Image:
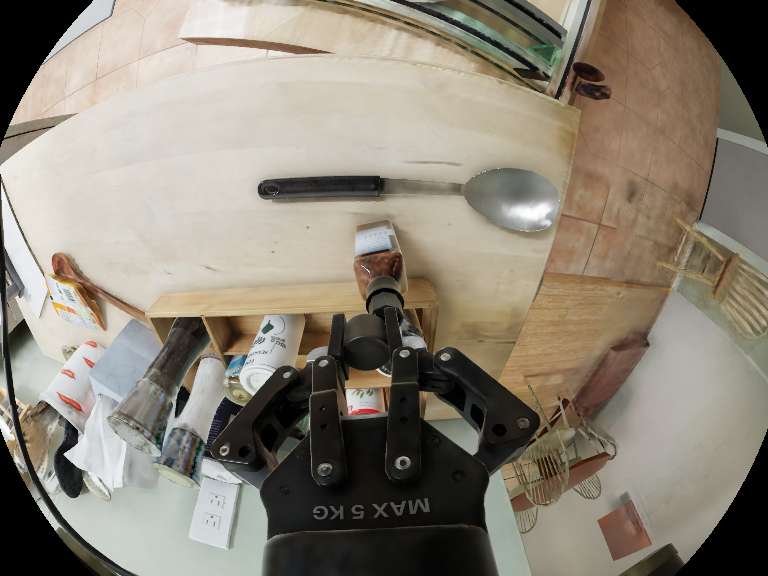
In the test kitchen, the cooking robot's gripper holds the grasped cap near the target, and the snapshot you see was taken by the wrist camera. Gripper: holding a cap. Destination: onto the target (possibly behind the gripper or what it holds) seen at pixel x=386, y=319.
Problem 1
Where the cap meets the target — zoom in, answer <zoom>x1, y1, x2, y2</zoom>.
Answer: <zoom>300, 260, 440, 400</zoom>
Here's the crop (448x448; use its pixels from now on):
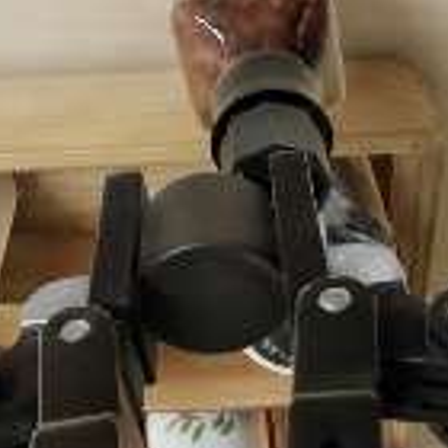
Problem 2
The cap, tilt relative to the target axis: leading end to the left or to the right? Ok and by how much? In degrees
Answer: 0°
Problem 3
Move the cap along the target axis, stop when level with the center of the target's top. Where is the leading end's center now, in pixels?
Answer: (210, 201)
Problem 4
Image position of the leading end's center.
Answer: (211, 228)
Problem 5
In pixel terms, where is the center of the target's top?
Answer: (277, 189)
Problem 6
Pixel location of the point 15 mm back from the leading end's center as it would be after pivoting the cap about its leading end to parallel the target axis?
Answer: (213, 282)
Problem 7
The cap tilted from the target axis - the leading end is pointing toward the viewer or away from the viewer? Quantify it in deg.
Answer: 0°
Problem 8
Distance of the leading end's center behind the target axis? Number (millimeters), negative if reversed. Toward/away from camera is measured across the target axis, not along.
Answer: 1
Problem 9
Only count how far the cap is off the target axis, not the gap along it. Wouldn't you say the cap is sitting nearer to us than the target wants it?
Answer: No
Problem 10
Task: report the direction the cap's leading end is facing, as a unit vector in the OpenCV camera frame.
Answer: [-0.08, -0.50, 0.86]
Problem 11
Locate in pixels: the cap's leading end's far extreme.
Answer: (217, 279)
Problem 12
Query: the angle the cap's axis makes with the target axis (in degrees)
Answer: 0°
